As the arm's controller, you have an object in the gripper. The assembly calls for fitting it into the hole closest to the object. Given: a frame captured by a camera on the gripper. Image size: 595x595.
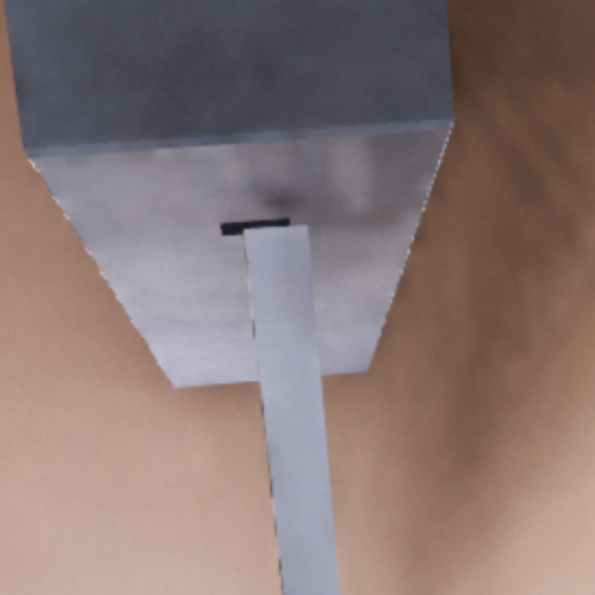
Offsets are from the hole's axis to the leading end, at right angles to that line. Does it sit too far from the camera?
No.
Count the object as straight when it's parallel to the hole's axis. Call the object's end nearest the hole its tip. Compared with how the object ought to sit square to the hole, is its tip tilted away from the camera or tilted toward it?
Toward it
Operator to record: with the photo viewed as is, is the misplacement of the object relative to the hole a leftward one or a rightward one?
Rightward
